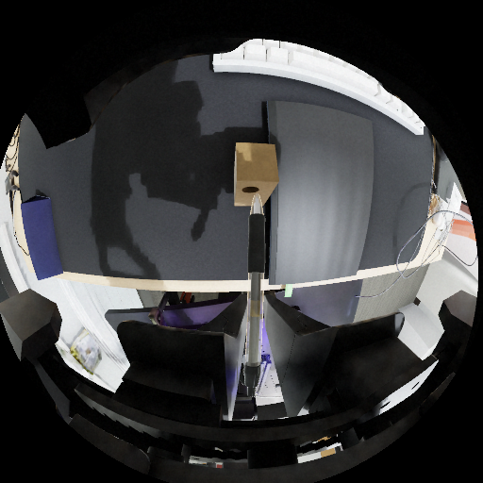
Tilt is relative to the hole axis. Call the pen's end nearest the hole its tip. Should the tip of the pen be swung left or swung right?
It should be swung left.

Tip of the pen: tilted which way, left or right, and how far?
2° to the right

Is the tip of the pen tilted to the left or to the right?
The tip is tilted to the right.

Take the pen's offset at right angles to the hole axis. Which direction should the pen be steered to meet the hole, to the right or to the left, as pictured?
It should be steered to the left.

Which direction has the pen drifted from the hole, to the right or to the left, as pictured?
It has drifted to the right.

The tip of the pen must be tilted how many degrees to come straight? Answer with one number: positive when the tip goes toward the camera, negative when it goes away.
+10°

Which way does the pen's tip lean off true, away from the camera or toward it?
Away

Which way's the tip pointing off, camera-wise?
Away from the camera.
